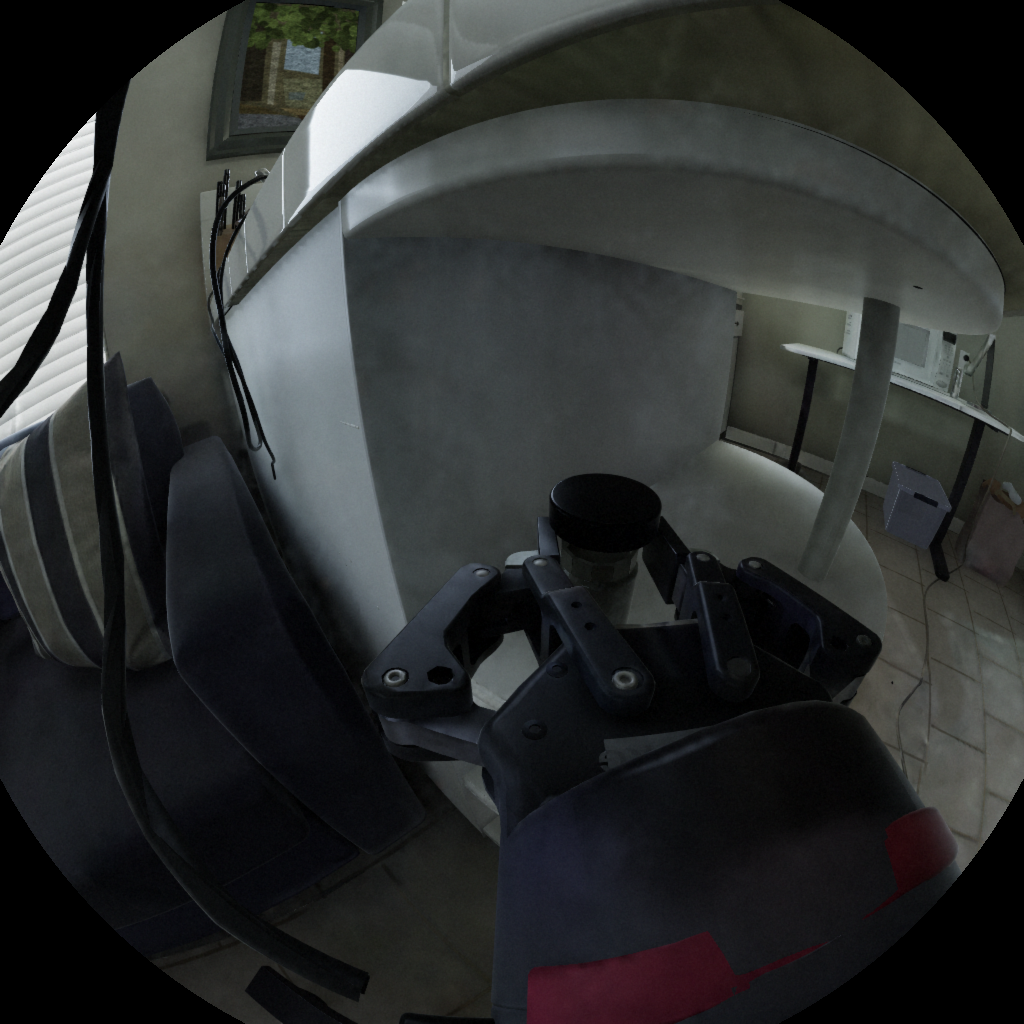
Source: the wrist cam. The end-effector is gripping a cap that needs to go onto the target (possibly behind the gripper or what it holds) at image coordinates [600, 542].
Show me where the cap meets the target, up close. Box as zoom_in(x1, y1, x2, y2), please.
zoom_in(440, 450, 730, 740)
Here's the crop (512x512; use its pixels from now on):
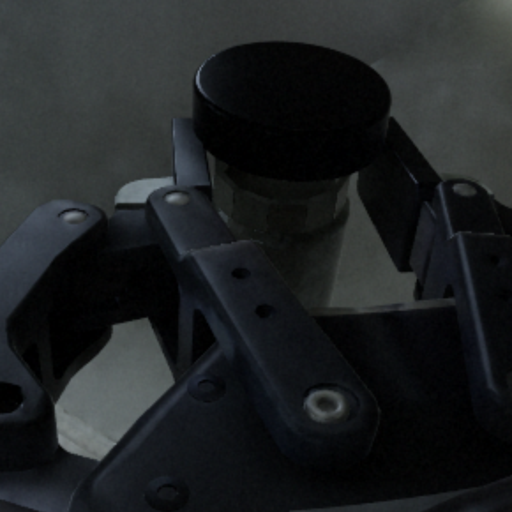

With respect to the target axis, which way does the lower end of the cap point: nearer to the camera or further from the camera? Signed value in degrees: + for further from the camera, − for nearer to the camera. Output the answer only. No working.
-1.2

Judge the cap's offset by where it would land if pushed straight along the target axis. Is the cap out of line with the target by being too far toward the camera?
Yes

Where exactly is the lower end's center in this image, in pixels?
[288, 126]

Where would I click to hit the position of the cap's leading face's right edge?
[384, 136]

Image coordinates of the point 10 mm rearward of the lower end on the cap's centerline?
[292, 88]

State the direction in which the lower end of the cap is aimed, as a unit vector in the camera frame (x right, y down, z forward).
[0.02, 0.87, 0.49]

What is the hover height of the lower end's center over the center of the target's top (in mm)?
27.3 mm

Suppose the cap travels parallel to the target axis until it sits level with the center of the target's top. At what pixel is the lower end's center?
[278, 217]

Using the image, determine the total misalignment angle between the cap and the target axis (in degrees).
1.2°
